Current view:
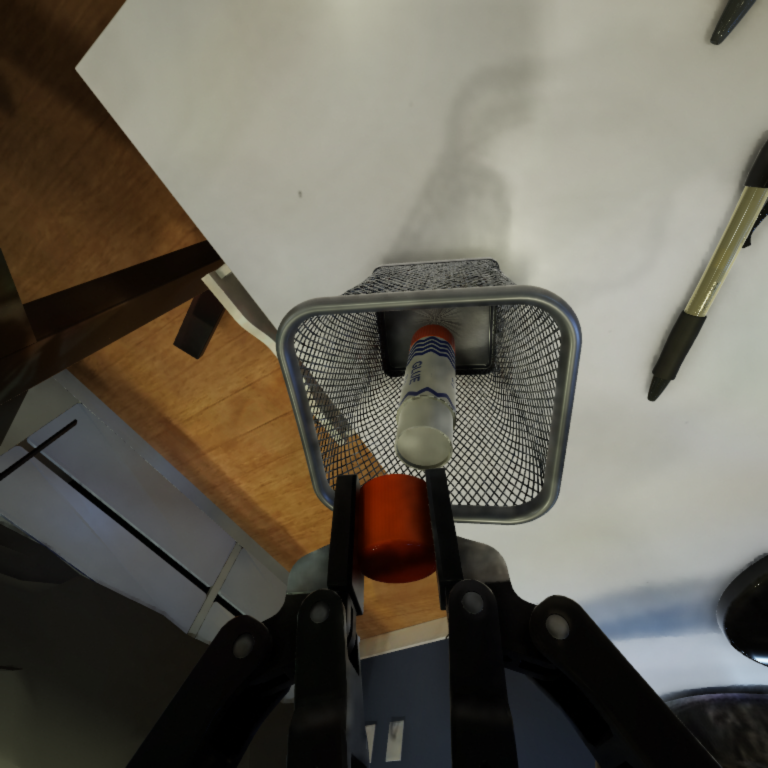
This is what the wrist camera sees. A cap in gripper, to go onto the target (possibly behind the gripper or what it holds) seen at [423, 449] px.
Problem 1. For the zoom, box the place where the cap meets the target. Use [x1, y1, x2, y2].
[330, 400, 530, 600]
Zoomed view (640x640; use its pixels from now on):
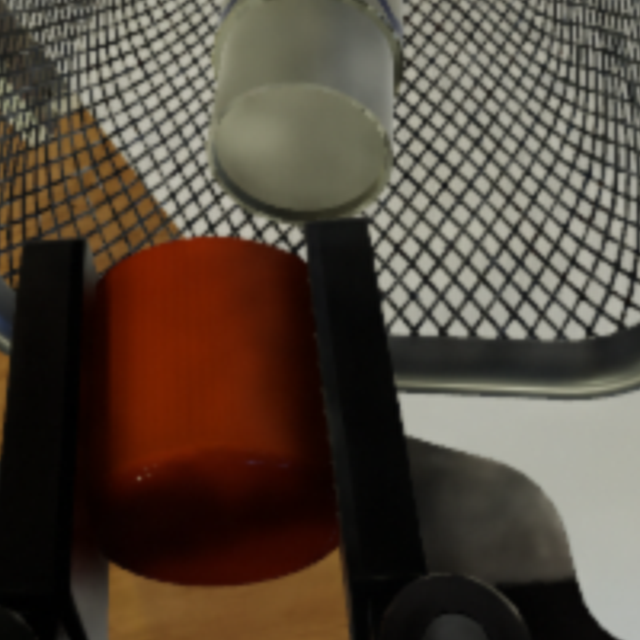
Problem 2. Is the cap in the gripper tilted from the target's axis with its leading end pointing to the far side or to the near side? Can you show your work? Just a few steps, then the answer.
If it were straight, the cap would be seen about 48° from end-on
It's seen about 56° from end-on
Its back end leans 56 - 48 = 8° to the far side, so its leading end points to the near side
Final answer: Near side
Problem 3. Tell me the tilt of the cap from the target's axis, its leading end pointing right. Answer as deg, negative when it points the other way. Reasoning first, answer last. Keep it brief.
Leading end at (209, 310)
20 mm back along its center line: (217, 484)
If it were straight, that would be at (183, 465)
The difference has a component of 35.8 px right
At about 10.24 px/mm, that's 35.8 / 10.24 = 3.5 mm
Its back end leans asin(3.5 / 20) = 10° that way, so its leading end points left
Final answer: -10
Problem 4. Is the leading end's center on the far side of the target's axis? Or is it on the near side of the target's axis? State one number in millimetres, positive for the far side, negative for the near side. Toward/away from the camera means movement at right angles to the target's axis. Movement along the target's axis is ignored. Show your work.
Leading end at (209, 310), target at (298, 157)
Gap along the axis ≈ 24.5 mm
Pushed straight on, it lands at (233, 165)
Its miss has a component of 17.6 px to the far side
Scale that way ≈ 6.06 px/mm
Offset = 17.6 / 6.06 = 2.9 mm
Final answer: 2.9
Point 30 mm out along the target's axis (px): (280, 343)
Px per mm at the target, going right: 8.0
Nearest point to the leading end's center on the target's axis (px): (284, 303)
